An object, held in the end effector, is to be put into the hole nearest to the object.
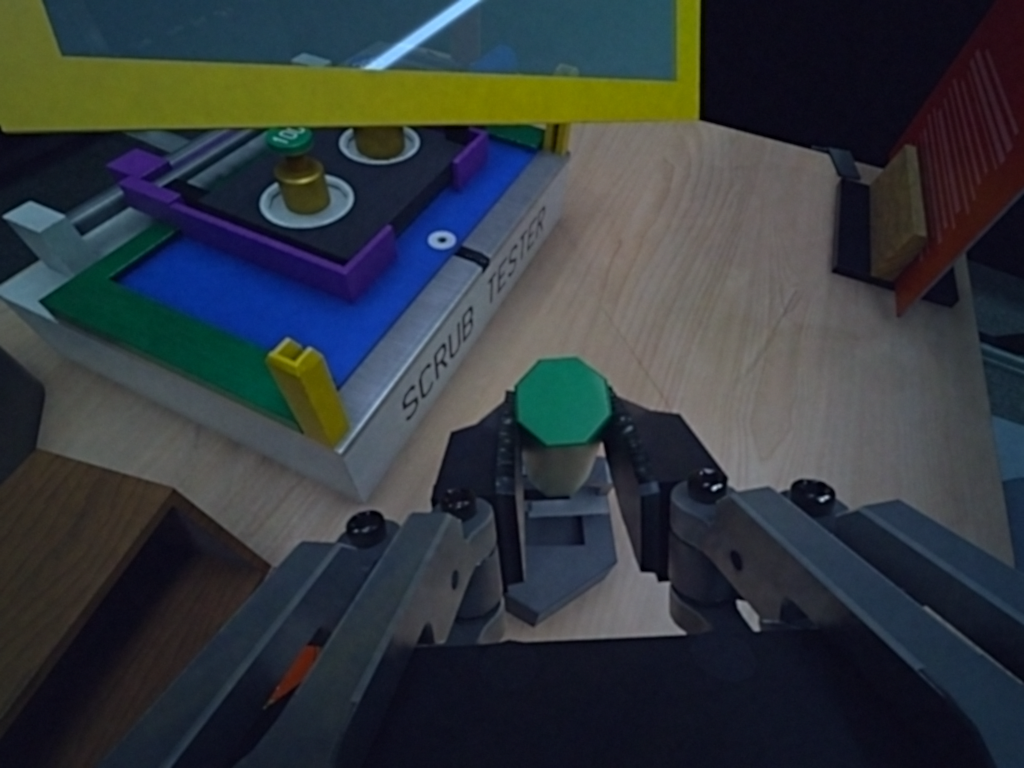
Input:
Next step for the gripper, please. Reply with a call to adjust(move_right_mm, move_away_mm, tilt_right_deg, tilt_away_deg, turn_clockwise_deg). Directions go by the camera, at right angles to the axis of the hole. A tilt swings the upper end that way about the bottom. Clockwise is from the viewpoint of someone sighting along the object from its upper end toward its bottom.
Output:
adjust(-6.1, -8.3, 3, 17, 1)
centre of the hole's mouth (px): [534, 516]
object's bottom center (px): [557, 487]
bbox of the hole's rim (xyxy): [485, 489, 585, 546]
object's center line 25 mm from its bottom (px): [558, 477]
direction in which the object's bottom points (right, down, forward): [0.07, 0.36, 0.93]
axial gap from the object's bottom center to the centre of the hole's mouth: 17.3 mm
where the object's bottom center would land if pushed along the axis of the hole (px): [552, 504]
